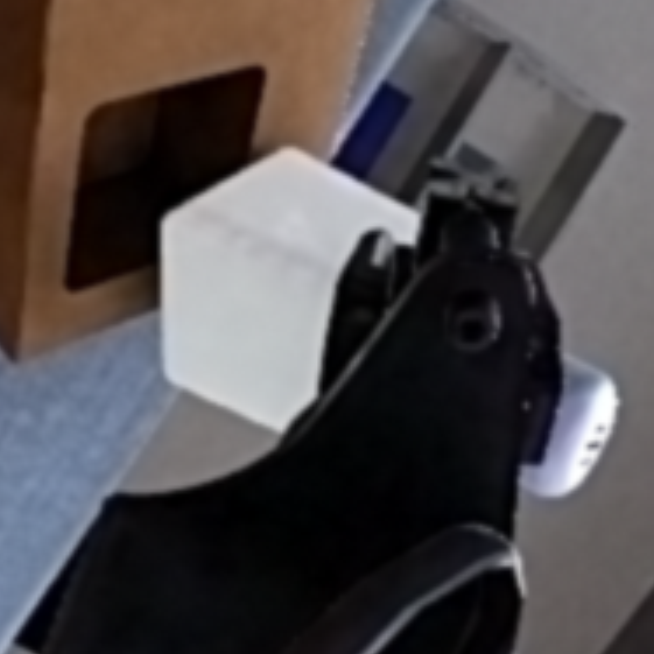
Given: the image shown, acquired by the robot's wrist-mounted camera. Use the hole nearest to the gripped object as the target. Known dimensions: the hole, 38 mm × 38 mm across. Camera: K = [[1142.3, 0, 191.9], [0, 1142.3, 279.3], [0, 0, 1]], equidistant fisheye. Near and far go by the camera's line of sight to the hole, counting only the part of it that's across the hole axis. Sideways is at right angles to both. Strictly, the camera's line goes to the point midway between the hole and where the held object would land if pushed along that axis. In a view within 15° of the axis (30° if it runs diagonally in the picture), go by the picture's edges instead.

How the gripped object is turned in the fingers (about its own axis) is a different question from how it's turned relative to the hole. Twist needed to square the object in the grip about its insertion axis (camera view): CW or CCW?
CW
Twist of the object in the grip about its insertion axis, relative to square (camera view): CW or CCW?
CCW
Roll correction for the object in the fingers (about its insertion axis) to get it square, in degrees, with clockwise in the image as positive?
6.6°
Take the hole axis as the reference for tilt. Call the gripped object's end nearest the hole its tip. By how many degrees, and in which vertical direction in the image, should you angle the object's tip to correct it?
12.9° up
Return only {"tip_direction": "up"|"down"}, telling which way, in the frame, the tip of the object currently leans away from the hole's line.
{"tip_direction": "down"}
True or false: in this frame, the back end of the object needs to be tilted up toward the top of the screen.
False
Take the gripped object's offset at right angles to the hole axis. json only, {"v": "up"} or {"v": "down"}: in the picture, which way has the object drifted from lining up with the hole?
{"v": "down"}
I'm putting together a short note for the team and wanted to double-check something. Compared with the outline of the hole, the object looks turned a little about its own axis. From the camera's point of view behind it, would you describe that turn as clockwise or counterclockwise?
Counterclockwise
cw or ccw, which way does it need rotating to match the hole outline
cw
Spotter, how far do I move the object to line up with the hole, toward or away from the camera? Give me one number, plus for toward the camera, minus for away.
+20.4 mm
